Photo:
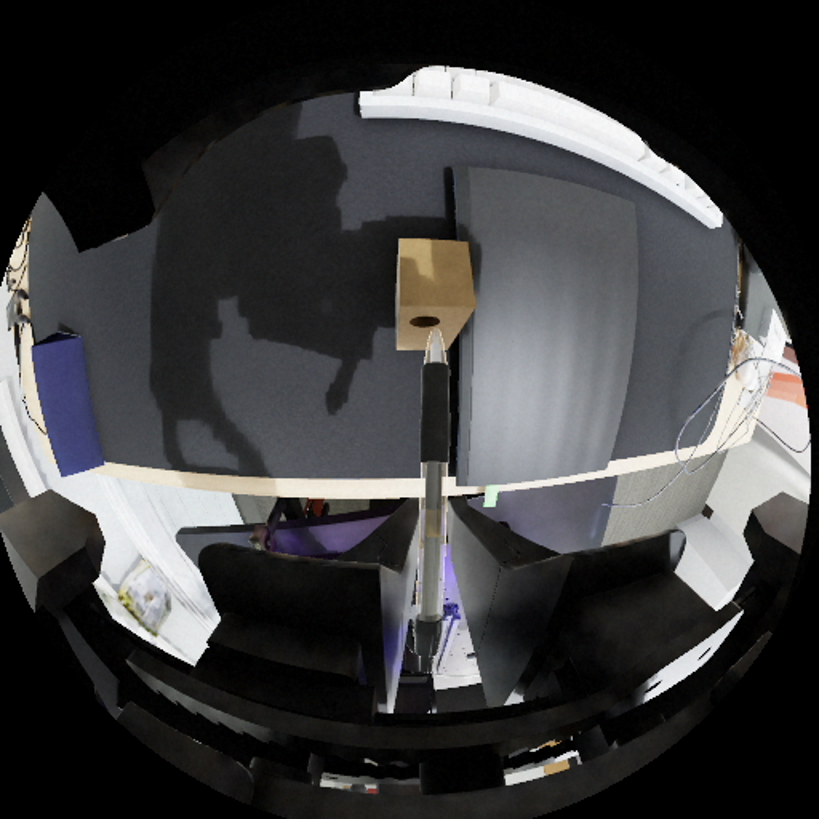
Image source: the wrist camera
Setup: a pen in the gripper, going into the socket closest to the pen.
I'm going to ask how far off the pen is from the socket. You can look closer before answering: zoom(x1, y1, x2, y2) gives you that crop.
zoom(350, 280, 510, 440)
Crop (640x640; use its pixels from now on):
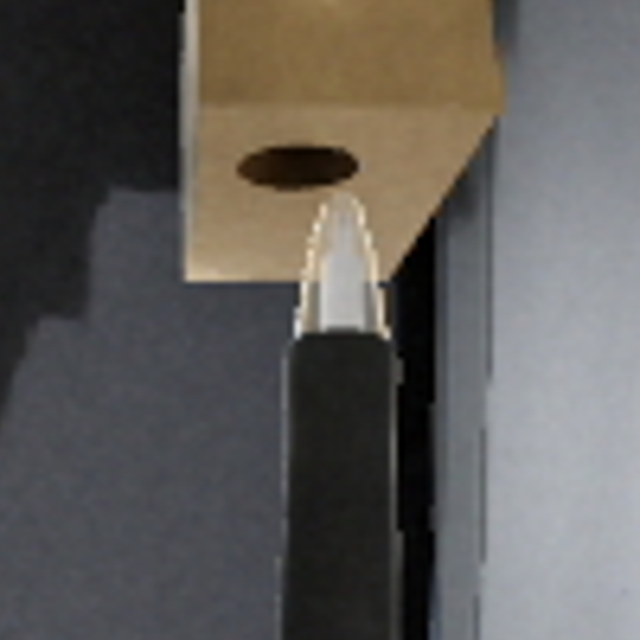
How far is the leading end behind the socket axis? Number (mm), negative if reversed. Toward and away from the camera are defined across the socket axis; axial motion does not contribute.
2.5
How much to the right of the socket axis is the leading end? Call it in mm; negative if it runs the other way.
4.4
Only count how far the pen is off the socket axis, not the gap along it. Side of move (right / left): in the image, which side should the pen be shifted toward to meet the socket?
Left
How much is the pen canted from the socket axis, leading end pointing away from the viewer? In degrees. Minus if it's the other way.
10
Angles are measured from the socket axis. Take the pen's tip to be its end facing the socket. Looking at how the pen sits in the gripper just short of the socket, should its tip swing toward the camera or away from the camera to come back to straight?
Its tip should swing 10° toward the camera.
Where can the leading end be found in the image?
(340, 202)
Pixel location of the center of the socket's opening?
(297, 168)
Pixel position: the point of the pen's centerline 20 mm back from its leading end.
(341, 376)
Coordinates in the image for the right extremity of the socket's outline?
(359, 165)
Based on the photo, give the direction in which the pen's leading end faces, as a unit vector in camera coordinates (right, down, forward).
[0.03, -0.97, 0.25]
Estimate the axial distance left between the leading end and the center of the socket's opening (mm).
3.1
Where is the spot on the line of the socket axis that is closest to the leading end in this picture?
(299, 195)
